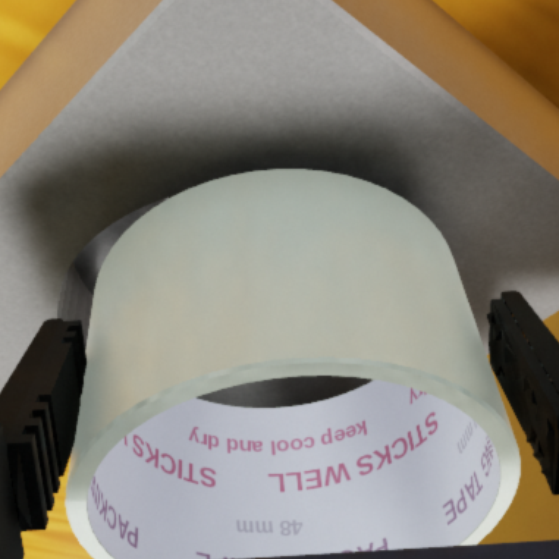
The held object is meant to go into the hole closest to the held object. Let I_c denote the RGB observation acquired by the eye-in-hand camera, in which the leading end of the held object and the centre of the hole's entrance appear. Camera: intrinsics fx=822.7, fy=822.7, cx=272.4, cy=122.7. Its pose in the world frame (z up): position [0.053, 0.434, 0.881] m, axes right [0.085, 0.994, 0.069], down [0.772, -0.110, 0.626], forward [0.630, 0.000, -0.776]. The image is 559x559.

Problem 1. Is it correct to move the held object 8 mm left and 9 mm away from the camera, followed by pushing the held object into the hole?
No. Swing the held object's rear end 3° away from the camera, pivoting on its leading end. Then make that move, and push it straight in.
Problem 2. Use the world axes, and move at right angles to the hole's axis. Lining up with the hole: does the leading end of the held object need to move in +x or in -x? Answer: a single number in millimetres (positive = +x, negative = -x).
9
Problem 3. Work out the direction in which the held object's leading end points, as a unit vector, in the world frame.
[0.05, 0.00, -1.00]
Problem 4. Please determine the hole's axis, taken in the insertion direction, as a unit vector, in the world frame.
[0.00, 0.00, -1.00]
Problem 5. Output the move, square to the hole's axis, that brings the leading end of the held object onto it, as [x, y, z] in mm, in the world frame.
[8.7, -8.5, 0.0]
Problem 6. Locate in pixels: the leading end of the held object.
[277, 307]
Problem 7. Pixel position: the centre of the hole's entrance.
[244, 318]
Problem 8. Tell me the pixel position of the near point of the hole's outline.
[232, 185]
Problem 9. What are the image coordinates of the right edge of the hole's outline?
[425, 304]
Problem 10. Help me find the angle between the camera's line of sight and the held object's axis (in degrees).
49°
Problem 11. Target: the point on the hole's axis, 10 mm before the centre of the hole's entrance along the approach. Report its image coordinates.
[246, 353]
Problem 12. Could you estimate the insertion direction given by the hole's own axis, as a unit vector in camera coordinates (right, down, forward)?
[-0.07, -0.63, 0.78]
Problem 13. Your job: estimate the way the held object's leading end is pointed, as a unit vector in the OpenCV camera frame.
[-0.07, -0.58, 0.81]
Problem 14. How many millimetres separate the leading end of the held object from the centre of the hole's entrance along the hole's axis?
5 mm
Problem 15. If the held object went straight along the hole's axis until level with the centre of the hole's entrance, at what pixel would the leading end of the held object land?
[275, 291]
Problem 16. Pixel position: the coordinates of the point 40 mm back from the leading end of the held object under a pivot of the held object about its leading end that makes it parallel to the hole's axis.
[292, 472]
